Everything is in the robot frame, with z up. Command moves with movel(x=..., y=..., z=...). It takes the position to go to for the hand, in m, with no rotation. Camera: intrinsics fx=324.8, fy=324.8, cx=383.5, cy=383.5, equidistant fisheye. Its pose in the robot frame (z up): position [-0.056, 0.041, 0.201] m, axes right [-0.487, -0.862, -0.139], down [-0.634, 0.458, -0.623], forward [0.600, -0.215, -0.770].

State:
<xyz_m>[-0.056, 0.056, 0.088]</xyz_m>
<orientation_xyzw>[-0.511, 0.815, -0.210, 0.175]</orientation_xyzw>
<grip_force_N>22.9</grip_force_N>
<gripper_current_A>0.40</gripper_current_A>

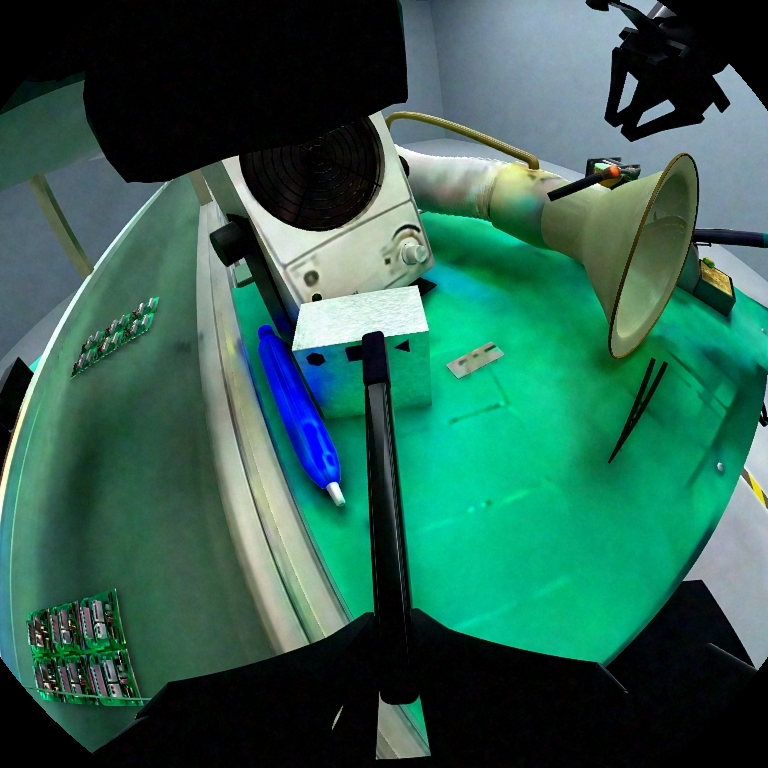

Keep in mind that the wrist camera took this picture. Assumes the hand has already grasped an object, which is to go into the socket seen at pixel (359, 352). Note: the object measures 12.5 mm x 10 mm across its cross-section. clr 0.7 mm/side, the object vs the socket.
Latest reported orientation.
[-0.511, 0.815, -0.210, 0.175]
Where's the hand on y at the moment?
0.056
